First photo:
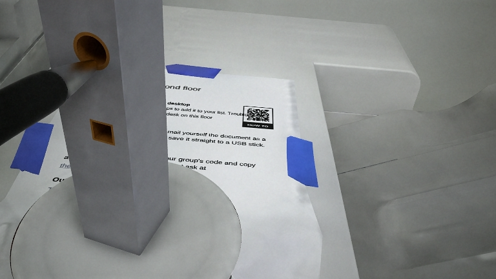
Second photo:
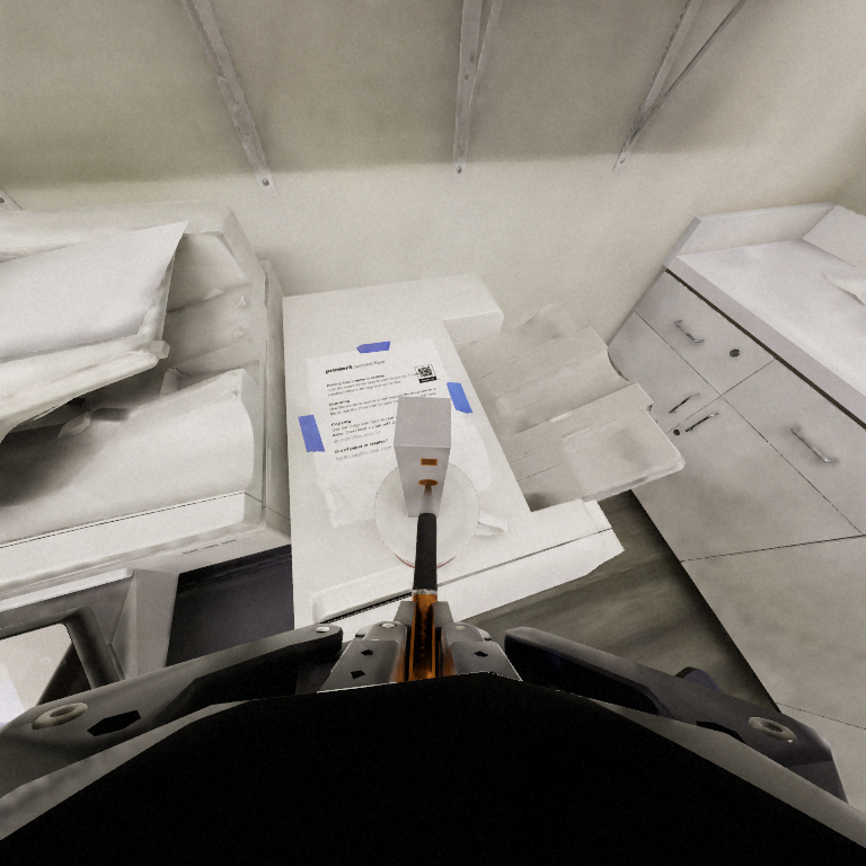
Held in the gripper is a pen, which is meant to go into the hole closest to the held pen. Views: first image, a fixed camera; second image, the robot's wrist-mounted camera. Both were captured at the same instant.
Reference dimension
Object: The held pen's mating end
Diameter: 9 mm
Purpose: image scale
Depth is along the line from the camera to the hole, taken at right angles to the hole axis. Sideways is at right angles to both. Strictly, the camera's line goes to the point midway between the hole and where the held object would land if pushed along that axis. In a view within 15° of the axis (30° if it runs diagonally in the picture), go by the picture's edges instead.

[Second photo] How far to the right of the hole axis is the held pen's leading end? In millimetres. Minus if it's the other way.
0.1
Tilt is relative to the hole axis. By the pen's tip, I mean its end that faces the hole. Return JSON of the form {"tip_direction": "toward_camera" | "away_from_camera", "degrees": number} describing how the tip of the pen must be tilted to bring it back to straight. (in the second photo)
{"tip_direction": "toward_camera", "degrees": 7}
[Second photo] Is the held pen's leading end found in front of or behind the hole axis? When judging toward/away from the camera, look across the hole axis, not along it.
Behind
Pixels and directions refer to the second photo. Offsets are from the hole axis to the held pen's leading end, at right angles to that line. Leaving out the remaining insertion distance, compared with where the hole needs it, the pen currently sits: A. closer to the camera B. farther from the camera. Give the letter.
B
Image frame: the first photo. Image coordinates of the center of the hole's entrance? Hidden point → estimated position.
[91, 51]
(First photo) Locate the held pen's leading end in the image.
[92, 65]
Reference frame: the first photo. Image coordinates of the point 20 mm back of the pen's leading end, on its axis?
[47, 90]
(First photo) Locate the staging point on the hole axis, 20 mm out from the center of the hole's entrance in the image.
[46, 83]
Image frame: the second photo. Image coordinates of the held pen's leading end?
[428, 485]
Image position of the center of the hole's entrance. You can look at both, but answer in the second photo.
[428, 482]
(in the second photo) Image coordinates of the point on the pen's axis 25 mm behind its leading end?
[426, 528]
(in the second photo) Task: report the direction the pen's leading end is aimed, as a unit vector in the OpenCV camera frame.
[0.02, -0.80, 0.60]
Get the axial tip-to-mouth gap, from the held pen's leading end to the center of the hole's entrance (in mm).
0.3
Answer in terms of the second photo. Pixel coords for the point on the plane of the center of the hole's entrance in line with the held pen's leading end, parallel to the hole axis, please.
[428, 485]
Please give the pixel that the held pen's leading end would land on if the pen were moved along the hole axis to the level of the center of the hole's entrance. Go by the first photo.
[93, 64]
